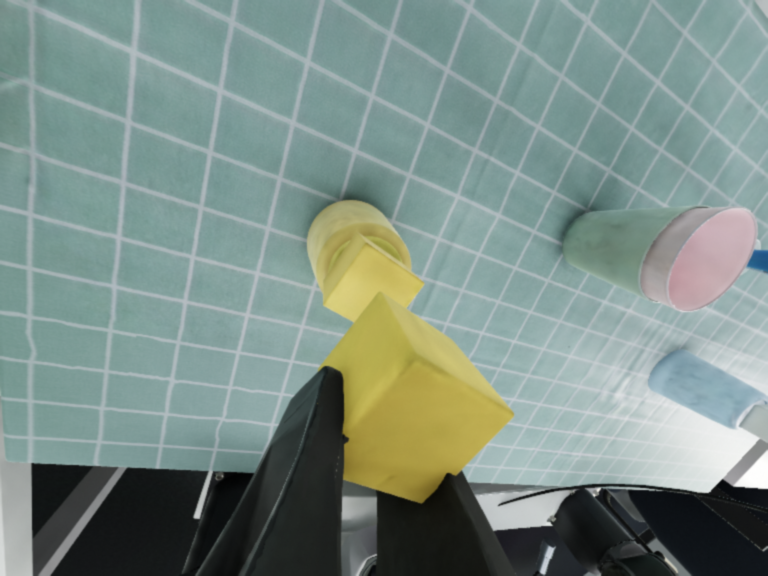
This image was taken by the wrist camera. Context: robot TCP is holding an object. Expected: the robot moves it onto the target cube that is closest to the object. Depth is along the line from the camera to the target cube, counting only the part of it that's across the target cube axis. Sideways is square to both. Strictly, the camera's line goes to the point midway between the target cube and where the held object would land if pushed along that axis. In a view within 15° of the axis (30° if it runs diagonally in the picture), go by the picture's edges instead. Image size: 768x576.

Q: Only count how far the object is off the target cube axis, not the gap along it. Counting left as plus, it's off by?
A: 5.3 mm
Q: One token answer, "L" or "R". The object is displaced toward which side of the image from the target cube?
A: L
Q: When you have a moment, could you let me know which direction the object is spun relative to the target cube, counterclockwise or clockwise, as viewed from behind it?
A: Clockwise
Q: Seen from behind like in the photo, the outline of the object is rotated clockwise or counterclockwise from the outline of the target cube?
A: clockwise
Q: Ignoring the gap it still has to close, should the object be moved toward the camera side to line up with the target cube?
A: Yes
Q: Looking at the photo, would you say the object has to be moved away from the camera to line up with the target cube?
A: No
